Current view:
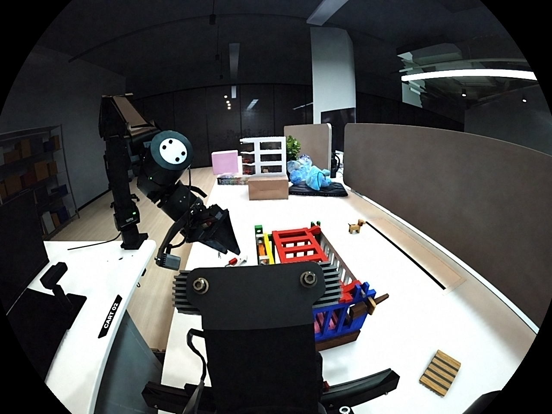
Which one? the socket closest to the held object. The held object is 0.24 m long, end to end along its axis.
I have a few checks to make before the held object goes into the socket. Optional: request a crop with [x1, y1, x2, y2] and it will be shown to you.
[200, 210, 300, 310]
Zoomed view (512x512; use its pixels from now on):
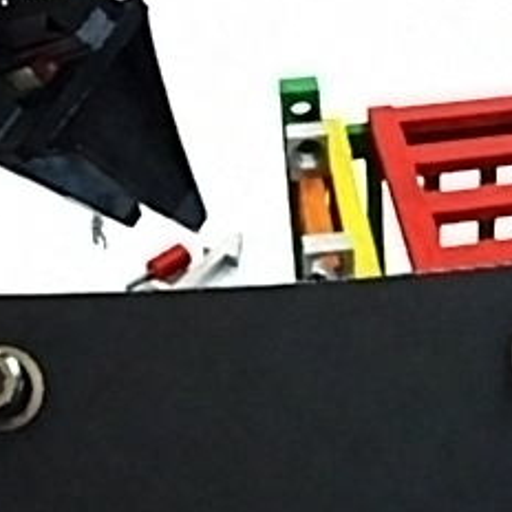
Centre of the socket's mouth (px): (330,269)
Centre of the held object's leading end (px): (317,265)
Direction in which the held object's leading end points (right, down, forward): [-0.08, -0.45, 0.89]
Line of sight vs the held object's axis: 43°
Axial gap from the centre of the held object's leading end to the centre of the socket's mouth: 3.7 mm
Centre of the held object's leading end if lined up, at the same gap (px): (332,277)
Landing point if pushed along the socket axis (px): (315,258)
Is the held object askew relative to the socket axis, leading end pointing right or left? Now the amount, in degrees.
Unclear from this view: somewhere between 10° left and 21° right. I'd look again from closer, or from another side.
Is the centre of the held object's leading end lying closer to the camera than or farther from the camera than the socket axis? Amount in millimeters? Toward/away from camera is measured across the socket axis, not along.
5.0 mm closer
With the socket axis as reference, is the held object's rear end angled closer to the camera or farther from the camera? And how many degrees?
Hard to tell from this view: somewhere between 18° closer and 12° farther. A closer look or another angle would help.
